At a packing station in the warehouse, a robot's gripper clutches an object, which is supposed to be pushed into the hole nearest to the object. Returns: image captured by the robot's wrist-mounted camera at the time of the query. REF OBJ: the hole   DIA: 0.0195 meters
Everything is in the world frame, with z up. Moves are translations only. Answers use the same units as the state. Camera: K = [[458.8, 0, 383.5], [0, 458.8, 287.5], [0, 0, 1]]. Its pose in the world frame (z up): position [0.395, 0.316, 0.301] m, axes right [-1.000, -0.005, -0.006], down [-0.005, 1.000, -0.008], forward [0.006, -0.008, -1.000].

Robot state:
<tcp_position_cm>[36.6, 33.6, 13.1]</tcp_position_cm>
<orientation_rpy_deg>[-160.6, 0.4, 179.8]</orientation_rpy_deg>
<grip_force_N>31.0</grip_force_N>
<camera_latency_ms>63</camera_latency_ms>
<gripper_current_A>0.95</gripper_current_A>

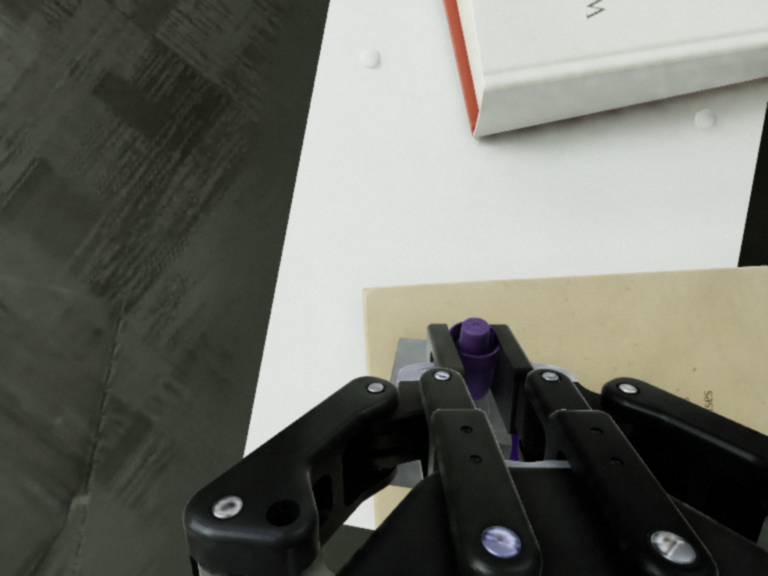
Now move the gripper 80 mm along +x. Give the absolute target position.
[44.6, 33.6, 13.1]

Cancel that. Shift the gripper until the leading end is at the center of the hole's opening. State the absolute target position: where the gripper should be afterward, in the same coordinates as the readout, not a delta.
[36.6, 34.5, 12.5]
